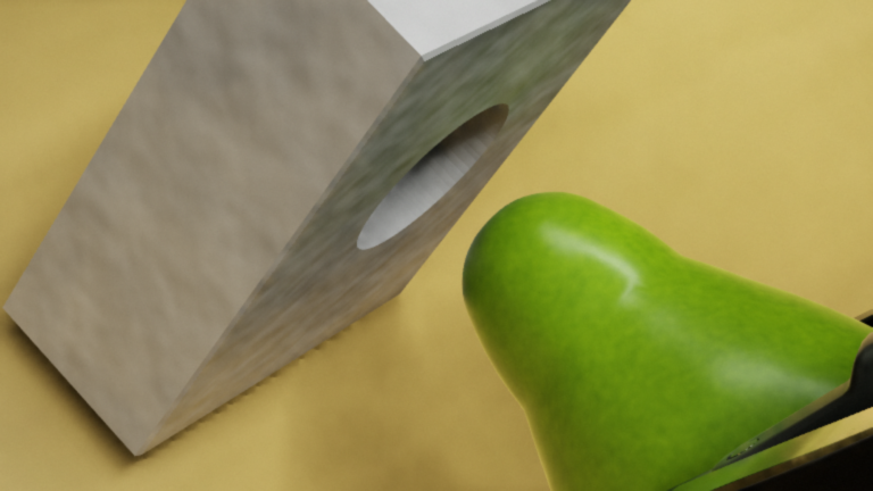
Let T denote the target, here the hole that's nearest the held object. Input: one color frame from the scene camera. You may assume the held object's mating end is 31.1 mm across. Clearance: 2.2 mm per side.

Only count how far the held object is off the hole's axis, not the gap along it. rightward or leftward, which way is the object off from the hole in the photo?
rightward

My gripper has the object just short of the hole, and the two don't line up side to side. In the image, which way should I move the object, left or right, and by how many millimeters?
Left, 2 mm

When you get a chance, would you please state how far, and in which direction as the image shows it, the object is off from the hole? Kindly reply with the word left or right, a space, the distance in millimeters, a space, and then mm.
right 2 mm
